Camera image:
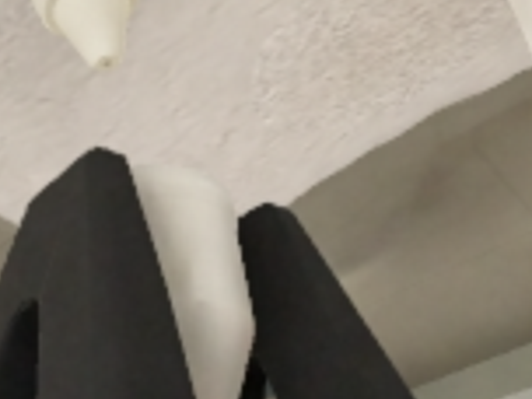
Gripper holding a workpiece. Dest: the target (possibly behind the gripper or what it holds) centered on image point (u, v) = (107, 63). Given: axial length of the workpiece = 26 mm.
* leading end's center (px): (143,214)
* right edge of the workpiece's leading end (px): (233,200)
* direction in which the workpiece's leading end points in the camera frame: [-0.05, -0.82, 0.56]
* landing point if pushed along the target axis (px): (111,93)

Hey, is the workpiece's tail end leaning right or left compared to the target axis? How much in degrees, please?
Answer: 6 degrees left

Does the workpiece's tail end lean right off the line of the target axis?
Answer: no

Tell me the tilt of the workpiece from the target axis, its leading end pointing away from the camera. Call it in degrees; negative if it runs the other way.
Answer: 0

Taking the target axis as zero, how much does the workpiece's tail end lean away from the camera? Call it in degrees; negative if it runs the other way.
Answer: 0

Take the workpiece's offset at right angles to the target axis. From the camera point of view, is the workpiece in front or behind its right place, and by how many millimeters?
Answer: Behind, 5.4 mm

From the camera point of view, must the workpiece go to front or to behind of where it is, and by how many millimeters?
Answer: To front, 5.4 mm
